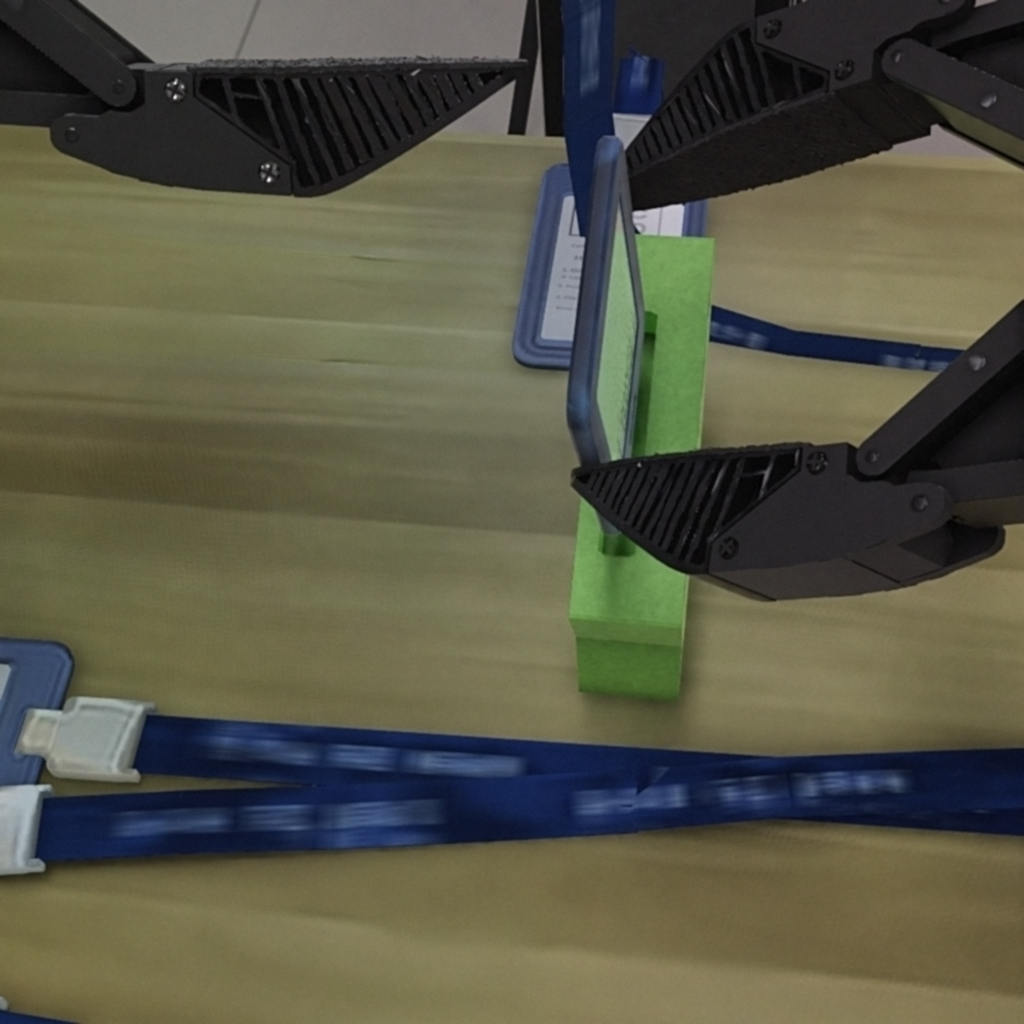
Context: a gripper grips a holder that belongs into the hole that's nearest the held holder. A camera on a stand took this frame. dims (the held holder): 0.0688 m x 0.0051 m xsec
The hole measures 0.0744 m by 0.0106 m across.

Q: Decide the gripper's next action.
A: It's lined up and straight, so slide it straight in.
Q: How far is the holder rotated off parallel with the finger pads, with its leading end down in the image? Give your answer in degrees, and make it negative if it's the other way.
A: 0
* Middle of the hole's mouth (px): [628, 430]
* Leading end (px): [625, 426]
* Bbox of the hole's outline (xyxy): [597, 309, 658, 557]
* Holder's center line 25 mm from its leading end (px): [619, 398]
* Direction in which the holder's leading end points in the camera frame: [0.14, 0.25, 0.96]
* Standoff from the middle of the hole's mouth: 3 mm
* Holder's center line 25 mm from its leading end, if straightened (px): [622, 398]
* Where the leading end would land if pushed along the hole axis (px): [625, 429]
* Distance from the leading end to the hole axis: 1 mm
